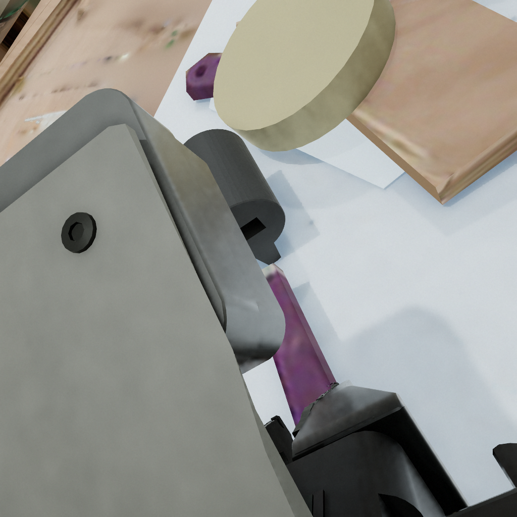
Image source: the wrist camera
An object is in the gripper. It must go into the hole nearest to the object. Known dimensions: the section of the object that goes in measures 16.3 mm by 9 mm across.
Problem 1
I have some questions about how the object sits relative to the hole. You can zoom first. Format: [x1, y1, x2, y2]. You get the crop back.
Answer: [140, 140, 400, 400]
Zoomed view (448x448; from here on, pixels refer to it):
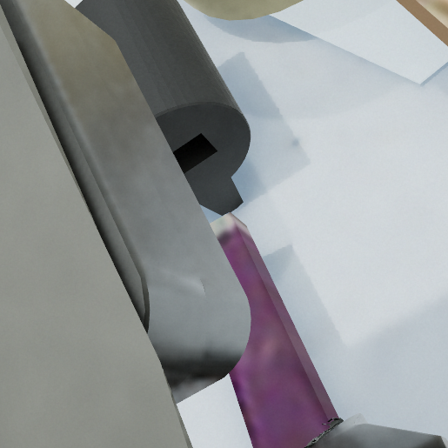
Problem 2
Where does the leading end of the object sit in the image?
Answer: [215, 230]
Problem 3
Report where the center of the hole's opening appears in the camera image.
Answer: [182, 160]
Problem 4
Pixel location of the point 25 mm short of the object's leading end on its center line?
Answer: [248, 313]
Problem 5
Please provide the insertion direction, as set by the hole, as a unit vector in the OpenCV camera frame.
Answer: [-0.36, -0.75, 0.56]
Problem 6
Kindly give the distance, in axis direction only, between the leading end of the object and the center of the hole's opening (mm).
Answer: 18
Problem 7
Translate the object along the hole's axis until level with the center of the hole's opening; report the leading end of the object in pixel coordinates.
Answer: [191, 180]
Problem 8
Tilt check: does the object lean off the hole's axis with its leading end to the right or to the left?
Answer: right
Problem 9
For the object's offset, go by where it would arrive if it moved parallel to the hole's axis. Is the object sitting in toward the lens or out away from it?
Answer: out
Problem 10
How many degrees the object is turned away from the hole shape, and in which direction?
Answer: 3° counterclockwise
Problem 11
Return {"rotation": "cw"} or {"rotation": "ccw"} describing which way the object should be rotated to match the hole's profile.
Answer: {"rotation": "cw"}
